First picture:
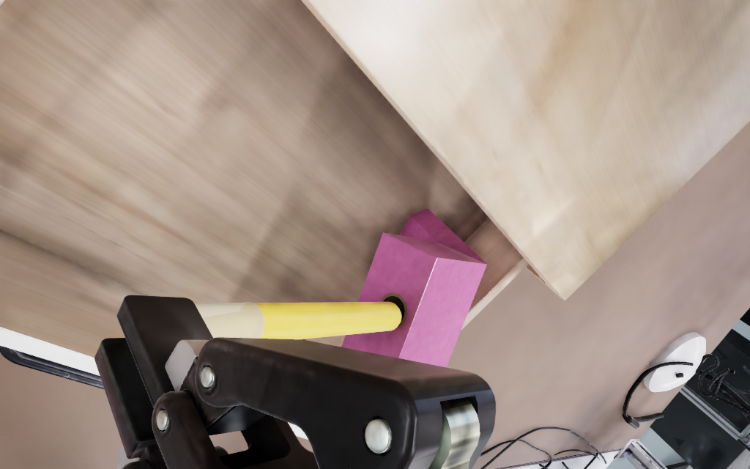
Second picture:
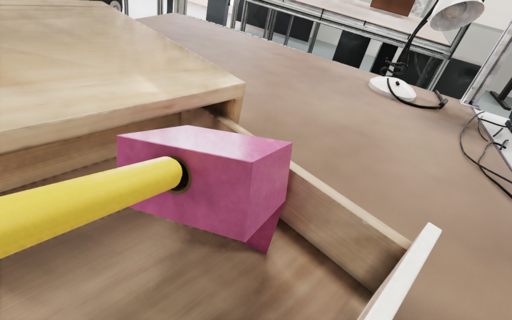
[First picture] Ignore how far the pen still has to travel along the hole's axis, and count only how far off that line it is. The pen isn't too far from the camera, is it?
No, it isn't.
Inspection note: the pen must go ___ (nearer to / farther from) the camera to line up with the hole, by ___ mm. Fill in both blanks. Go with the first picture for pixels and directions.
Farther from, 2 mm
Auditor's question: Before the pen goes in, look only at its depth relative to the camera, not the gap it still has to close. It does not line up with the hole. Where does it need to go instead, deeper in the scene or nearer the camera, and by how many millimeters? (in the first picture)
Deeper in the scene, 2 mm
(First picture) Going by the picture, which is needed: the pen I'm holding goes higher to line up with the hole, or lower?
higher
